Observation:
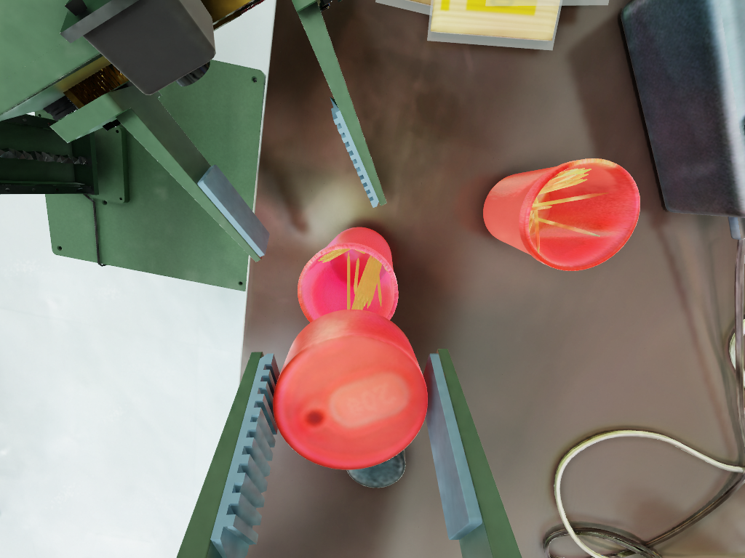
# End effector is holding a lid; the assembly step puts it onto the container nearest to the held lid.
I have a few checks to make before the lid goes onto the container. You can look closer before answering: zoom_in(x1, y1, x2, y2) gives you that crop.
zoom_in(220, 240, 520, 540)
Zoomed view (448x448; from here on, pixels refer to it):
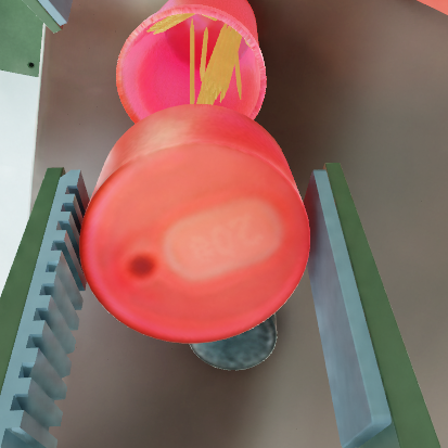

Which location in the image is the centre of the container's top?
[190, 82]

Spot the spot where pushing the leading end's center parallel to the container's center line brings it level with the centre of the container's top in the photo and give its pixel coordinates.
[205, 143]

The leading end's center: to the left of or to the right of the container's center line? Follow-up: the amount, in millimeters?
Right, 9.3 mm

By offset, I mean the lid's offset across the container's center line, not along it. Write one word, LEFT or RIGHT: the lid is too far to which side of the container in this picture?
RIGHT

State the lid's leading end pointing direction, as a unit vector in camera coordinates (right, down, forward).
[-0.07, -0.23, 0.97]

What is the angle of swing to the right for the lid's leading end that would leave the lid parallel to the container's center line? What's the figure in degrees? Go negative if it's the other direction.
+5

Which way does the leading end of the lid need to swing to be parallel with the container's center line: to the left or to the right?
Right

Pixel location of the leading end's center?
[196, 194]

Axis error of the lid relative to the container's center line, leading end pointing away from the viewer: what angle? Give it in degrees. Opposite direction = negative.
+5

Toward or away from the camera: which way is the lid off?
Away from the camera

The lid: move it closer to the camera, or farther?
Closer

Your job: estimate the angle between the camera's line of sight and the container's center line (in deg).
21°

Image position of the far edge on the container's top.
[175, 148]

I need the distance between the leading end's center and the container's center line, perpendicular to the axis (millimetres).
21.8 mm
